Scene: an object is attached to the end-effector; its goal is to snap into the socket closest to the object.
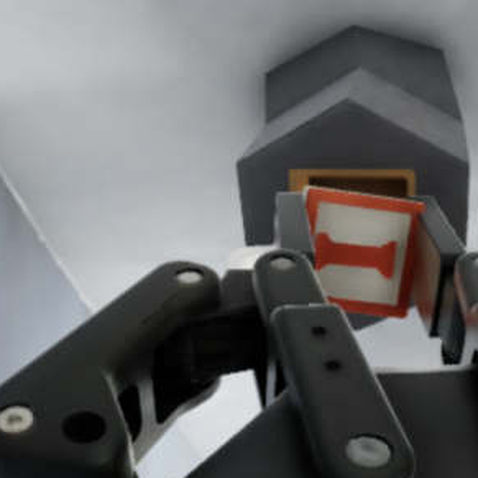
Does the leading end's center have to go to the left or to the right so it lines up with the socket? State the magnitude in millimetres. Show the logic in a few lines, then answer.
Leading end at (346, 242), socket at (352, 226)
Gap along the axis ≈ 10.5 mm
Pushed straight in, it lands at (351, 226)
Its miss has a component of 1.5 px to the left
Scale that way ≈ 3.22 px/mm
Offset = 1.5 / 3.22 = 0.5 mm
Answer: Right, 0.5 mm
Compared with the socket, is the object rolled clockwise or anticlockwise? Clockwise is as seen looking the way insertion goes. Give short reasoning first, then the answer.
Across its leading end, its midline runs from (338, 292) to (354, 192)
Matched to the socket, that would run from (347, 292) to (345, 192)
So it's rolled about 10° clockwise
Answer: Clockwise
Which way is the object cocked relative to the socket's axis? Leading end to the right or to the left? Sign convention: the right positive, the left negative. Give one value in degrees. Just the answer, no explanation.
-7
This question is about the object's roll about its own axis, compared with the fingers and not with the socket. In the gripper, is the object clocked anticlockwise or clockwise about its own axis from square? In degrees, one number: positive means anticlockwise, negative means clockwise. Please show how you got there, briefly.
Across its leading end, its midline runs from (338, 292) to (354, 192)
Square in the fingers, that would run from (345, 292) to (347, 192)
So it's rolled about 7° clockwise
Answer: -7
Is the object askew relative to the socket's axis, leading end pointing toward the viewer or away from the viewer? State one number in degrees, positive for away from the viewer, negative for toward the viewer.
27
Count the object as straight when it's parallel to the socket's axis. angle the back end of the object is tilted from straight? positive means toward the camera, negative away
+27°
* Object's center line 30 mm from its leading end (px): (358, 252)
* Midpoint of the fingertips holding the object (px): (350, 231)
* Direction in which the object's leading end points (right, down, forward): [0.04, 0.06, 1.00]
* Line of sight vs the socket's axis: 28°
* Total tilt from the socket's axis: 28°
